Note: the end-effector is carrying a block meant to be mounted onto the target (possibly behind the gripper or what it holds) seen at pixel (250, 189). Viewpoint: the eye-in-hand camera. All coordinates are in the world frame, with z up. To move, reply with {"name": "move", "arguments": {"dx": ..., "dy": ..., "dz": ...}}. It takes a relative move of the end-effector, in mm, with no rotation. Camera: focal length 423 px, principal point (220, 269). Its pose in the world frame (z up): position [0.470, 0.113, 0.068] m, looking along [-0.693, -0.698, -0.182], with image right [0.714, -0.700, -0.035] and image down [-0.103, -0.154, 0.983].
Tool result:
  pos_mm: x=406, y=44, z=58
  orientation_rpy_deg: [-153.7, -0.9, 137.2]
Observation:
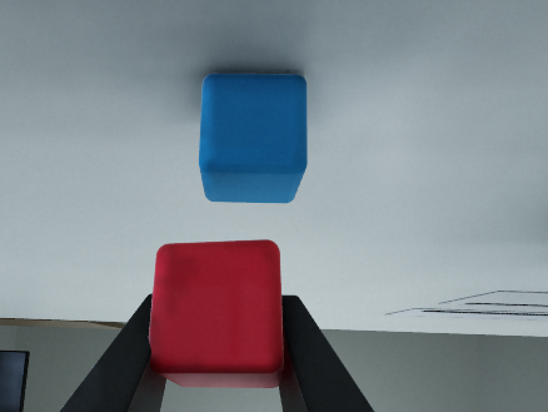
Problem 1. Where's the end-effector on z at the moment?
58 mm
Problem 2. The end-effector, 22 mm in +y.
{"name": "move", "arguments": {"dx": 0, "dy": 22, "dz": 0}}
